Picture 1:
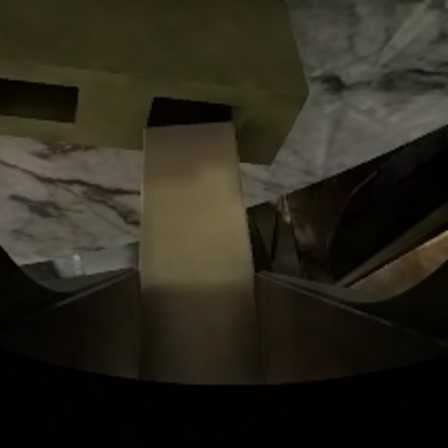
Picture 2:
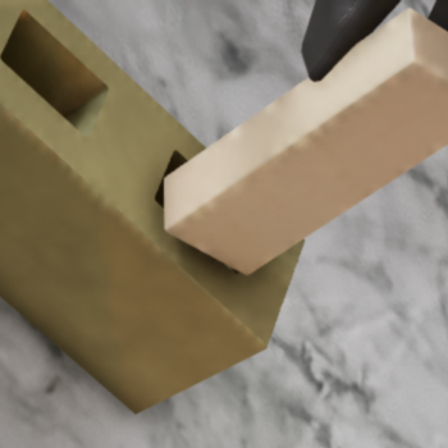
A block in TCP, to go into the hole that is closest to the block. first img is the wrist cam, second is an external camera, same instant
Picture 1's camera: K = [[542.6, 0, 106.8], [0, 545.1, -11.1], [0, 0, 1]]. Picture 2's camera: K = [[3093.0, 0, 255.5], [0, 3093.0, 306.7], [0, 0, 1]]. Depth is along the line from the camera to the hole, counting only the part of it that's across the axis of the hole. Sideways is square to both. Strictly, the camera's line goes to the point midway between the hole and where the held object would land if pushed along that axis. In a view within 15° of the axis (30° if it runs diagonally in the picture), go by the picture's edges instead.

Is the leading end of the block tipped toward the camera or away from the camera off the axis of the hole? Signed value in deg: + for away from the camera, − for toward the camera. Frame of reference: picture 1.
6
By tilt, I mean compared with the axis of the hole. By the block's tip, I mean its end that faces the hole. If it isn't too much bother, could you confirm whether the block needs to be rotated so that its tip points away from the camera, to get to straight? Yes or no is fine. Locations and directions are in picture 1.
No
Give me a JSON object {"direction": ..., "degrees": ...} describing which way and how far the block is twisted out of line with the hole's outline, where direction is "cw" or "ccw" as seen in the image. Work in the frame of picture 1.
{"direction": "ccw", "degrees": 17}
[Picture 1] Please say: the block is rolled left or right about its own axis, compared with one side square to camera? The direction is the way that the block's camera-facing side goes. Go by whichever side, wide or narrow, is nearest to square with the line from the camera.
Left
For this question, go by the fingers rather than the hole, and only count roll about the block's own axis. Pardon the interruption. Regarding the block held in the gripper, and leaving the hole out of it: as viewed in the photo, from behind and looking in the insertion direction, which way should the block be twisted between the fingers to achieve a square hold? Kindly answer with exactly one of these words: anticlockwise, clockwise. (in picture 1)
clockwise
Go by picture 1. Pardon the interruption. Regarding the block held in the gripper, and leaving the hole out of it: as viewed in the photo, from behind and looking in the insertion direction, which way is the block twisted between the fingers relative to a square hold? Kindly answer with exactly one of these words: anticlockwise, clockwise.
anticlockwise
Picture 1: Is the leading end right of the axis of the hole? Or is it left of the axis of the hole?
Left
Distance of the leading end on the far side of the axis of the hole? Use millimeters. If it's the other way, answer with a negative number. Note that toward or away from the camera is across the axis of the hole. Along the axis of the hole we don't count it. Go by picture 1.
6.4
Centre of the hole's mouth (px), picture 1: [196, 120]
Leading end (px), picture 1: [190, 141]
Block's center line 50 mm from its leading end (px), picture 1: [200, 329]
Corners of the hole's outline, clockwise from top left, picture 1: [153, 96], [250, 107], [235, 142], [144, 131]
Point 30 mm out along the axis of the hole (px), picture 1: [203, 224]
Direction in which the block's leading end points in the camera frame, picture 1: [0.08, -0.56, 0.82]
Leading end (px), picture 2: [204, 227]
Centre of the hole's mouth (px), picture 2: [206, 212]
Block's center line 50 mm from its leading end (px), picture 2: [367, 118]
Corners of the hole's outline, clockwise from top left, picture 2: [174, 148], [256, 224], [237, 276], [153, 199]
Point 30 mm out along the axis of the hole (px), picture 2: [300, 159]
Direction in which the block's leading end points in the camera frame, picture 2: [-0.69, 0.44, 0.57]
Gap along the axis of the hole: 2.5 mm
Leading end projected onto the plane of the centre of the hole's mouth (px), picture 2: [197, 232]
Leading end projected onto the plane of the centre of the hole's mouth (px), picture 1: [190, 133]
